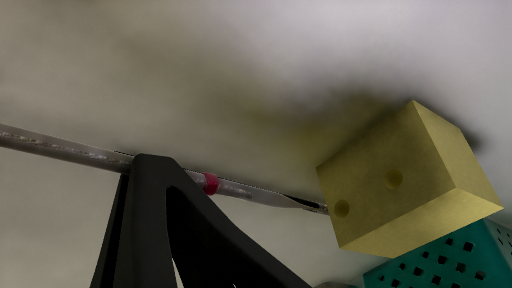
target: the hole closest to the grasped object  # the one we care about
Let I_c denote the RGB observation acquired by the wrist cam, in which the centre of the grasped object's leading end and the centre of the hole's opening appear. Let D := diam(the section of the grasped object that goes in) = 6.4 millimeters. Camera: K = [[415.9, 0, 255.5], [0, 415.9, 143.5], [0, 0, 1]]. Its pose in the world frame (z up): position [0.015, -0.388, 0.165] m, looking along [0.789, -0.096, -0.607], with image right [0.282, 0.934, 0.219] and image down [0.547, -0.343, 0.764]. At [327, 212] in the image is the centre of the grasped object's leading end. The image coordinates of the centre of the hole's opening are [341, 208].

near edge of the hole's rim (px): [349, 210]
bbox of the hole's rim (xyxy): [334, 199, 349, 218]
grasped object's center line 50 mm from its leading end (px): [248, 193]
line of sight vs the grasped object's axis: 40 degrees
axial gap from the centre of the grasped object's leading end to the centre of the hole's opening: 3.7 mm
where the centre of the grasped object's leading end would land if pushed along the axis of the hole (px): [332, 213]
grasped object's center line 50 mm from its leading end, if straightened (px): [247, 192]
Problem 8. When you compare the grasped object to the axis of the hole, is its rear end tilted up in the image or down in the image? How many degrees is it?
down, 1 degree
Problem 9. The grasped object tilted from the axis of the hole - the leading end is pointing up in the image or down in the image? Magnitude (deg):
up, 1 degree
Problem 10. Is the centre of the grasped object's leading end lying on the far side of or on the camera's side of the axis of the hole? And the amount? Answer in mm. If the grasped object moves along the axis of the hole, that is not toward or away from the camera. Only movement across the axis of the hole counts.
far side, 4.9 mm
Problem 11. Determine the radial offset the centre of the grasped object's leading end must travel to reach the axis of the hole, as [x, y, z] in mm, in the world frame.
[-3.3, 4.9, 0.8]
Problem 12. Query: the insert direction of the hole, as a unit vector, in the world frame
[0.83, 0.56, 0.00]
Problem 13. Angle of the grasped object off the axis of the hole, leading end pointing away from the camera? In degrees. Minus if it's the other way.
1
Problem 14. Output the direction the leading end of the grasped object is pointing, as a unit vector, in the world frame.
[0.84, 0.55, -0.02]
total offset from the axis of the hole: 6.0 mm
